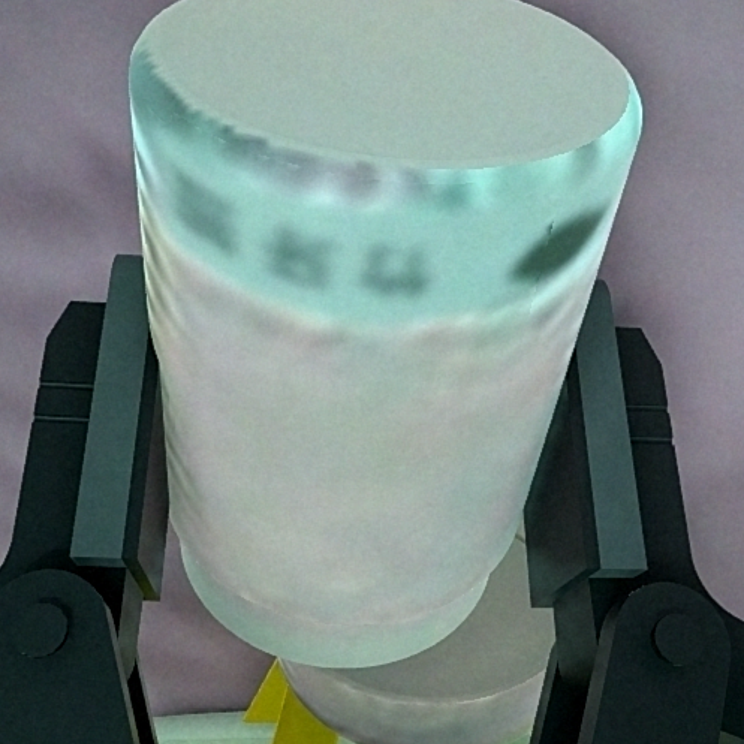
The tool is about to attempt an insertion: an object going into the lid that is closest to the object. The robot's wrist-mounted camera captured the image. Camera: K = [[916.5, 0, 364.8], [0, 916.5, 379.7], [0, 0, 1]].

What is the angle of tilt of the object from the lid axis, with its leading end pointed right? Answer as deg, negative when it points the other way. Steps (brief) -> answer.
Leading end at (338, 529)
50 mm back along its center line: (369, 249)
If it were straight, that would be at (311, 226)
The difference has a component of 57.2 px right
At about 8.65 px/mm, that's 57.2 / 8.65 = 6.6 mm
Its rear end leans asin(6.6 / 50) = 8° that way, so its leading end points left
=> -8
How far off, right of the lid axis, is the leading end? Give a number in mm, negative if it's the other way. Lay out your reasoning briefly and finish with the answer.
Leading end at (338, 529), lid at (427, 563)
Gap along the axis ≈ 7.3 mm
Pushed straight in, it lands at (341, 563)
Its miss has a component of 86.1 px left
Scale that way ≈ 6.5 px/mm
Offset = 86.1 / 6.5 = 13.2 mm
=> -13.2
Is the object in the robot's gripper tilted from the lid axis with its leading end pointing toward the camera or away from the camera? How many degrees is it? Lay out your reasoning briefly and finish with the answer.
If it were straight, the object would be seen about 45° from end-on
It's seen about 39° from end-on
Its rear end leans 45 - 39 = 6° toward the camera, so its leading end points away from the camera
=> away, 6 degrees
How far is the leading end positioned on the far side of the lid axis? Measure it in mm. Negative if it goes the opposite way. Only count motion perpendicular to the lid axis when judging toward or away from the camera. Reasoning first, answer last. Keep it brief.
Leading end at (338, 529), lid at (427, 563)
Gap along the axis ≈ 7.3 mm
Pushed straight in, it lands at (341, 563)
Its miss has a component of 4.0 px away from the camera
Scale that way ≈ 4.86 px/mm
Offset = 4.0 / 4.86 = 0.8 mm
=> 0.8
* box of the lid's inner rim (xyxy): [275, 463, 585, 694]
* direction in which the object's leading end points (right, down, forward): [-0.09, 0.75, 0.66]
